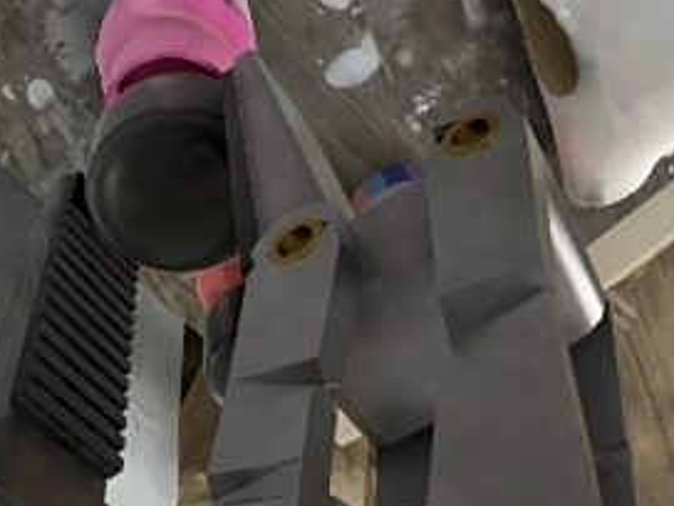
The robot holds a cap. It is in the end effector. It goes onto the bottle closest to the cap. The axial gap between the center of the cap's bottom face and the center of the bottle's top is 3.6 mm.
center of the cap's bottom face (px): [181, 154]
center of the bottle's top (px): [170, 117]
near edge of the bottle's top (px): [175, 50]
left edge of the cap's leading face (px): [93, 149]
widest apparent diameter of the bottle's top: 139 px
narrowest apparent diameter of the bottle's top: 126 px
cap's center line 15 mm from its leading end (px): [180, 192]
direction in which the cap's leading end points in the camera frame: [-0.04, -0.46, 0.89]
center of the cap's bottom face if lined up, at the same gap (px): [170, 124]
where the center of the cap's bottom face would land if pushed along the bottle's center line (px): [181, 146]
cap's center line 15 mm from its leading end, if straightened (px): [179, 191]

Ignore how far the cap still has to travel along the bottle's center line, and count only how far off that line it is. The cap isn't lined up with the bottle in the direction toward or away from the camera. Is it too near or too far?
Too far

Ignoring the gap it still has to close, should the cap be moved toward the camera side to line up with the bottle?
Yes

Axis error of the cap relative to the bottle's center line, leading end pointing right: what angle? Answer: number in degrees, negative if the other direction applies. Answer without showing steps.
-1
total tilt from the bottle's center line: 1 deg
